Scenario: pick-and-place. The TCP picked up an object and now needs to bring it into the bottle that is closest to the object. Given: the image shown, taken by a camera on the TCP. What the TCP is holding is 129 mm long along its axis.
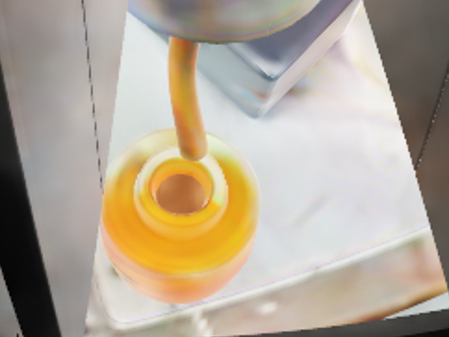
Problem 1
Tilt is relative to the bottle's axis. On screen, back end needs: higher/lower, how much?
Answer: Lower, 8°
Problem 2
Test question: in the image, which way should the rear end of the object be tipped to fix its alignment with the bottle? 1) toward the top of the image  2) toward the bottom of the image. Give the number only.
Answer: 2
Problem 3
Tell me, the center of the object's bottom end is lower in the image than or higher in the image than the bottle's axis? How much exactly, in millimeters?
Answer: higher, 7.4 mm
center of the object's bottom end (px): (193,149)
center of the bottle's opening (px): (181,185)
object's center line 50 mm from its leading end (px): (200,51)
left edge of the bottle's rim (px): (150,186)
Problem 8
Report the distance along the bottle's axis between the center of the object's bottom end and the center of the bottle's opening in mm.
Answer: Can't tell exactly from nearly end-on: probably 0 to 13 mm. A look from the side would help.
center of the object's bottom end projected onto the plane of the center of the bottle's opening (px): (192,155)
